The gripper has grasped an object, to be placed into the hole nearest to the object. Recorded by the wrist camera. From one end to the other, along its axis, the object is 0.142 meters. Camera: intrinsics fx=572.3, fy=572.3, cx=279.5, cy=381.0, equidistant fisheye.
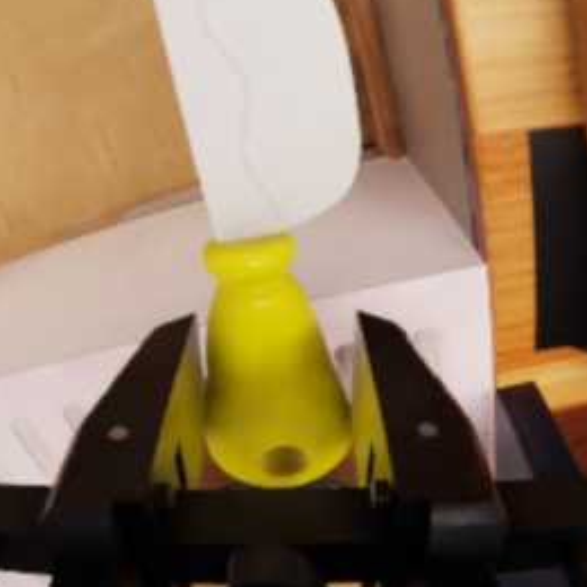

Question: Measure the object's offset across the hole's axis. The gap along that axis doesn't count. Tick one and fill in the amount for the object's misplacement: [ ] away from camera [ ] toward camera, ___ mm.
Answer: Away from camera, 6 mm

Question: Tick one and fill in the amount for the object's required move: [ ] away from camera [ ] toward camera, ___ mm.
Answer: Toward camera, 6 mm
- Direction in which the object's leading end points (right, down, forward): [0.11, 0.81, 0.58]
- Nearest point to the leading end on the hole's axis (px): (277, 500)
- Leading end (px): (286, 478)
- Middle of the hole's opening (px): (277, 507)
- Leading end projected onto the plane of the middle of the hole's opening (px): (287, 486)
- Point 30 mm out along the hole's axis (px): (269, 407)

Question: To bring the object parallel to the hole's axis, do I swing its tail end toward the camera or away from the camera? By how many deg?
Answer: Toward, 2°

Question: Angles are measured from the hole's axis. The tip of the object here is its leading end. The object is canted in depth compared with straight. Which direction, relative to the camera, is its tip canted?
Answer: Toward the camera
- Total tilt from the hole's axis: 4°
